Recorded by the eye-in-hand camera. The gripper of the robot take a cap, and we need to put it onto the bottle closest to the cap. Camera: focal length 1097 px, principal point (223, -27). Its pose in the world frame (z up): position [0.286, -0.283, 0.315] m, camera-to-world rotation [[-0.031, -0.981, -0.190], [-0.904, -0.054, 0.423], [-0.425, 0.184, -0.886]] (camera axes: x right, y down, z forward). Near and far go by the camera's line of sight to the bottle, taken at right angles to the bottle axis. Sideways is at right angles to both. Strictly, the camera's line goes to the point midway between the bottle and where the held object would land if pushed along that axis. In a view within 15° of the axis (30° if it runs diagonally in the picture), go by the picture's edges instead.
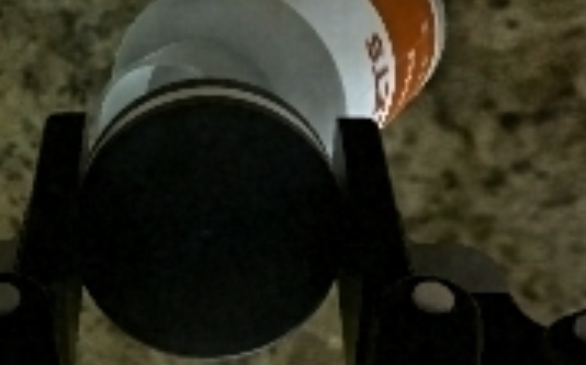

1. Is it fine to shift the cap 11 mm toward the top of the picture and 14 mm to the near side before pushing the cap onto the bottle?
Not yet. That move goes the wrong way. Swing the cap's rear end 16 degrees toward the top of the picture and 21 degrees to the far side, pivoting on its leading end. Move the cap 11 mm toward the top of the picture and 14 mm to the far side. Then push it straight on.
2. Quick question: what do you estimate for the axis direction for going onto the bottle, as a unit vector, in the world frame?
[0.00, 0.00, -1.00]
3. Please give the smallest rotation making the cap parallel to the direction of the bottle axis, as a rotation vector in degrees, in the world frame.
[-27, 0, 0]
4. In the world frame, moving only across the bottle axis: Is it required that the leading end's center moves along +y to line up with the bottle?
yes
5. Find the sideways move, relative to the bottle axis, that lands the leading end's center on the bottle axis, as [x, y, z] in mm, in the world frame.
[0.0, 17.9, 0.0]
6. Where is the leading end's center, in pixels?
(208, 199)
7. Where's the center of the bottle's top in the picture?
(168, 143)
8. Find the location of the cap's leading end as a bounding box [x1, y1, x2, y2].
[80, 76, 335, 316]
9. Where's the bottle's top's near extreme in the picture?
(228, 96)
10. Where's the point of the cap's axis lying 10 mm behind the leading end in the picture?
(209, 225)
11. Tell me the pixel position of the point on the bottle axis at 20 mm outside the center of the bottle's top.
(111, 183)
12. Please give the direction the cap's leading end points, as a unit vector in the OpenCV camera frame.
[-0.02, -0.19, 0.98]
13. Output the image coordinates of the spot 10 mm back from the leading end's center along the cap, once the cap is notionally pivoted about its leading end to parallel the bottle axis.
(179, 223)
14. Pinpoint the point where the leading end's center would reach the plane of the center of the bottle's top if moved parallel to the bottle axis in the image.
(260, 155)
